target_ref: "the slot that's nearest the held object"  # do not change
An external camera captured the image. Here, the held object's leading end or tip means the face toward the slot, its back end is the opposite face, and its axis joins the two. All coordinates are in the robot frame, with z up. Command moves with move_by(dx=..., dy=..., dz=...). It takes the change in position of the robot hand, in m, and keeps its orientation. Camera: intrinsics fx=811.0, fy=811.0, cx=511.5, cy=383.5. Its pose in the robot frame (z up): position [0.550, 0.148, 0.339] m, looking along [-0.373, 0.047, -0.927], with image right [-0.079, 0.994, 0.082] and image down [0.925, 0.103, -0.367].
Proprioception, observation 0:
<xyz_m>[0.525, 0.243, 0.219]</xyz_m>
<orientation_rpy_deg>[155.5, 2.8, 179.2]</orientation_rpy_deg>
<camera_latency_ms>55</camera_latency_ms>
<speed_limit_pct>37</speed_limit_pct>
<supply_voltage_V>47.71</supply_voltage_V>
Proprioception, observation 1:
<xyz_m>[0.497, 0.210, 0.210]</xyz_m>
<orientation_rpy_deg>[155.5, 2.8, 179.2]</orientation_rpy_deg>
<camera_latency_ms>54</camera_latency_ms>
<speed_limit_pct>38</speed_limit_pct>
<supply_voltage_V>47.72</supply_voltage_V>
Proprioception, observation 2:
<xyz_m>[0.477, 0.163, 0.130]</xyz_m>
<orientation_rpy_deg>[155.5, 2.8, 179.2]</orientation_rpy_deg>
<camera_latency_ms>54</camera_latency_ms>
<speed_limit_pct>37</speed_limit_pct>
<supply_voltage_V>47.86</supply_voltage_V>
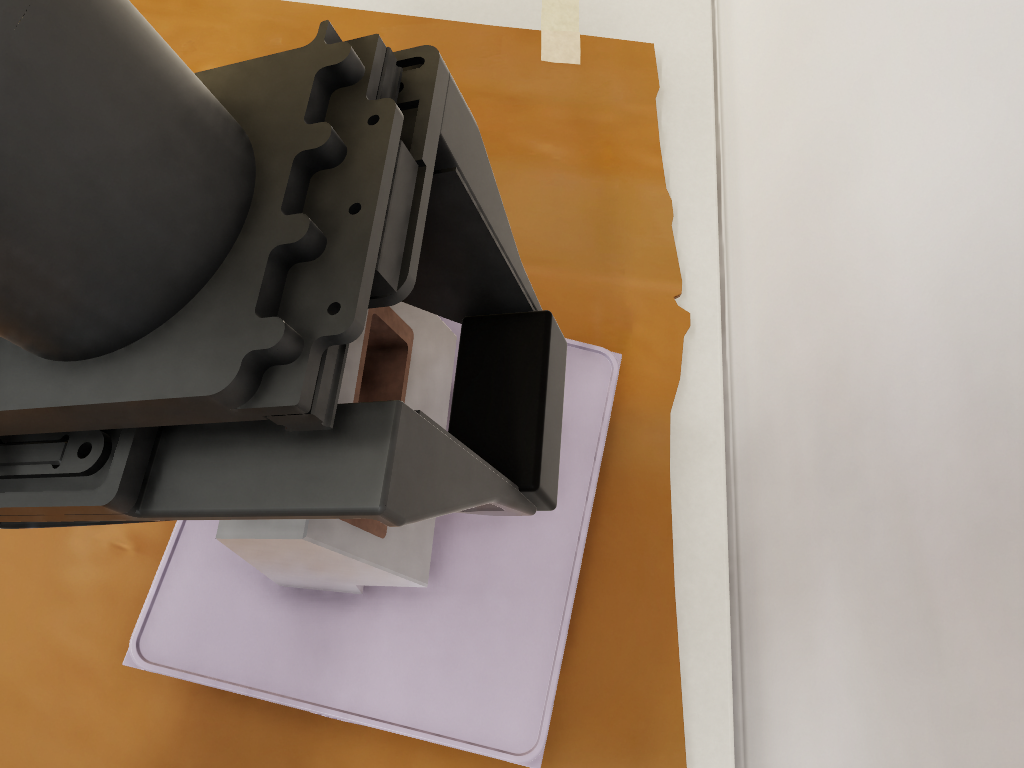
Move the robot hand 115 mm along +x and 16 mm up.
move_by(dx=0.115, dy=0.000, dz=0.016)

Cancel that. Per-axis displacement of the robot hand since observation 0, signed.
[-0.048, -0.080, -0.089]

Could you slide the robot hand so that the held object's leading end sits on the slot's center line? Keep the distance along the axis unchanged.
move_by(dx=0.002, dy=-0.002, dz=0.005)
